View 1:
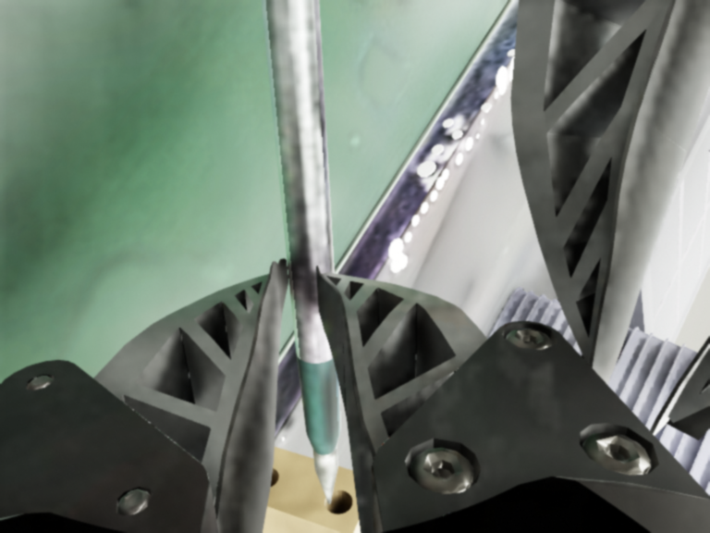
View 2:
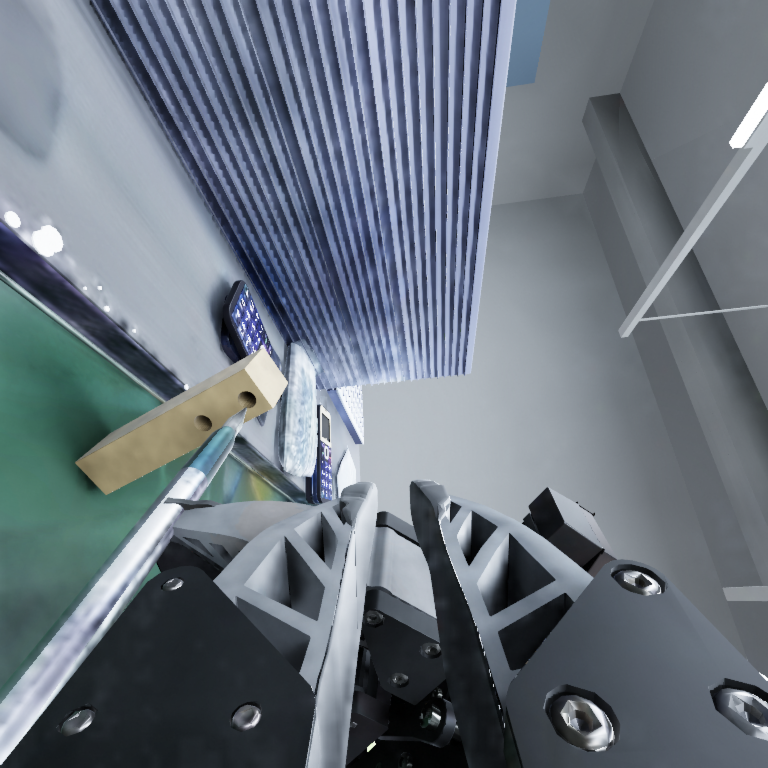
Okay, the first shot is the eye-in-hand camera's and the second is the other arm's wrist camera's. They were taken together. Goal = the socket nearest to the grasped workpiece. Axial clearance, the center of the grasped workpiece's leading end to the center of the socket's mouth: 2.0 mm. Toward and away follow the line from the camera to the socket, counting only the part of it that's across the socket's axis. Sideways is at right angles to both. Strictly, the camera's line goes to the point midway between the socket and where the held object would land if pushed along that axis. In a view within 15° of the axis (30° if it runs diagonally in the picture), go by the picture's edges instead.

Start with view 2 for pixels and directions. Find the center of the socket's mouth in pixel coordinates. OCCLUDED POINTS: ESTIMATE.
[247, 399]

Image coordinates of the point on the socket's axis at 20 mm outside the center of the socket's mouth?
[231, 420]

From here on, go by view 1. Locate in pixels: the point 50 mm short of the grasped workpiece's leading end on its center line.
[318, 364]

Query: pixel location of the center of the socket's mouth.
[338, 501]

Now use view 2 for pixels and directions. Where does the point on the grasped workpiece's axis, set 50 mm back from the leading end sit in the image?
[197, 472]

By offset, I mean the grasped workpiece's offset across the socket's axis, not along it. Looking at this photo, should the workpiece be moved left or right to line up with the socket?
It should be moved left.

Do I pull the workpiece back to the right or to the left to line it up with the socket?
left

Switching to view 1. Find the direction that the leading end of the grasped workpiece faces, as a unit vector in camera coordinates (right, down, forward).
[0.03, 0.90, 0.43]

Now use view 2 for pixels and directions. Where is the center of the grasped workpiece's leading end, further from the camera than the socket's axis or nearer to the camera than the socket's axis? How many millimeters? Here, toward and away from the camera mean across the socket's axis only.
further, 3 mm

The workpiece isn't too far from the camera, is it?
Yes, it is.

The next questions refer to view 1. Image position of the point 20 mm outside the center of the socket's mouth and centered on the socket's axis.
[336, 453]

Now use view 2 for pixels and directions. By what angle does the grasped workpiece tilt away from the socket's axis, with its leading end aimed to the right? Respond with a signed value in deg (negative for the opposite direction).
1

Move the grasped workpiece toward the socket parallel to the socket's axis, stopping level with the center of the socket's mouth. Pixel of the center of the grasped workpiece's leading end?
[247, 406]

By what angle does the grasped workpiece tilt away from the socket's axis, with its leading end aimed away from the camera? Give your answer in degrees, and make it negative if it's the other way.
-1

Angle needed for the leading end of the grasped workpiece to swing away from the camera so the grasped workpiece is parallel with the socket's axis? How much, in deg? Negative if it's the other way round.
1

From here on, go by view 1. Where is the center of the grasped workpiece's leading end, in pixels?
[329, 502]

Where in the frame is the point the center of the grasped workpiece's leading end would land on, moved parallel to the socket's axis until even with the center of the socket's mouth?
[329, 507]

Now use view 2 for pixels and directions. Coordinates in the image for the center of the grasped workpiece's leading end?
[246, 408]

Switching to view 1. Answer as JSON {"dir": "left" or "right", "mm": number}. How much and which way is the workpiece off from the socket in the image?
{"dir": "left", "mm": 3}

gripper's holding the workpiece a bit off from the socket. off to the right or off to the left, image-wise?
to the left
